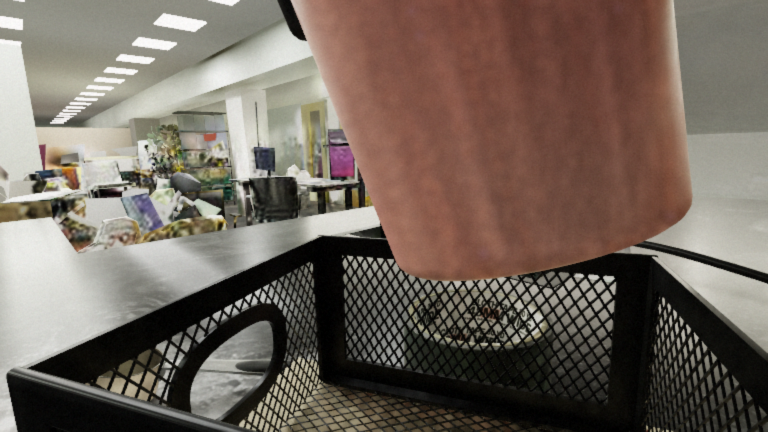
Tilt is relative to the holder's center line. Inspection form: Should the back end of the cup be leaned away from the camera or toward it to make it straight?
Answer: The back end should be leaned 3° toward the camera.
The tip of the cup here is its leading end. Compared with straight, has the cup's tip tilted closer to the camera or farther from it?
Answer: Closer to the camera.
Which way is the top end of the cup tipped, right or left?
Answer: It's tipped left.
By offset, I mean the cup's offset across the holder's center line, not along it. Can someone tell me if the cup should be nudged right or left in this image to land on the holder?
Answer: It should be nudged left.
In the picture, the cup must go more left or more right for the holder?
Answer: More left
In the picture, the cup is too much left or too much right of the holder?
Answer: Too much right
